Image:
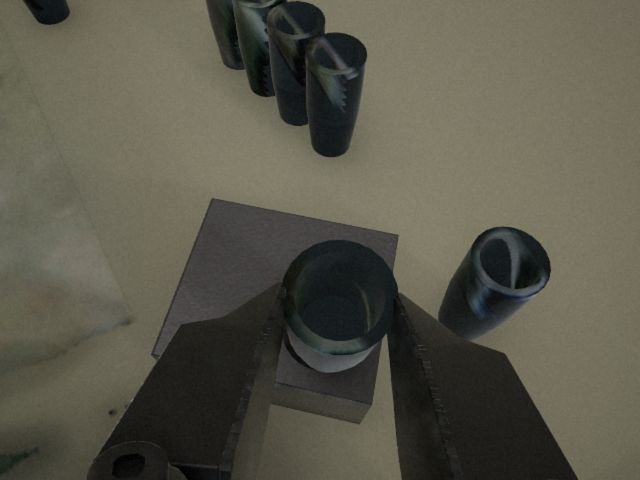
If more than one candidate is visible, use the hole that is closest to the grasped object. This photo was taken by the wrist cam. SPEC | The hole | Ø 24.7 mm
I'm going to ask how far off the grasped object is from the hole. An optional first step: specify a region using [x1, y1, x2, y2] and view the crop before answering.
[180, 150, 440, 410]
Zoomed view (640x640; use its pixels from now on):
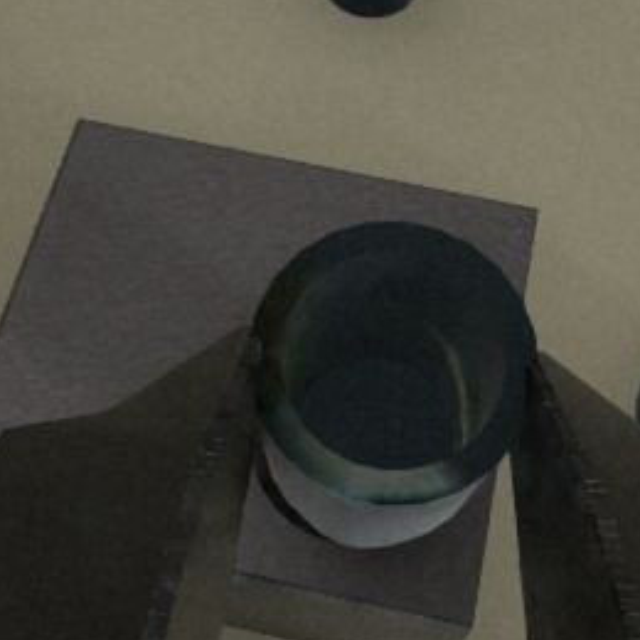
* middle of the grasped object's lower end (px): (365, 468)
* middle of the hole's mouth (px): (351, 442)
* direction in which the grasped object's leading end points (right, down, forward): [-0.03, 0.37, 0.93]
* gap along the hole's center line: 1.3 mm
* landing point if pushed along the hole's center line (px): (365, 471)
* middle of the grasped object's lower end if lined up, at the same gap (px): (351, 439)
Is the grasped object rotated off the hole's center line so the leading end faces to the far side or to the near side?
far side
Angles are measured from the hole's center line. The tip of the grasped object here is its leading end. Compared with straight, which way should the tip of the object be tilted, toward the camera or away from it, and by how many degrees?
Toward the camera, 7.1°
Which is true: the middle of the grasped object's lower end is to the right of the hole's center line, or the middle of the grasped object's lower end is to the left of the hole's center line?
right
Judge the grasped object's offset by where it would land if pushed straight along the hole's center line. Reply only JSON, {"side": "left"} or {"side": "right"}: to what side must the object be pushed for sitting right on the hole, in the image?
{"side": "left"}
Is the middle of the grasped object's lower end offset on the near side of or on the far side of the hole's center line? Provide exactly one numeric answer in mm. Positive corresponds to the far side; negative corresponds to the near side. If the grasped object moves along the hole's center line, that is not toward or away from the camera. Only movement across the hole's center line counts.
-3.5
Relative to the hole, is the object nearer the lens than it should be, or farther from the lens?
Nearer
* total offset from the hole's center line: 4.1 mm
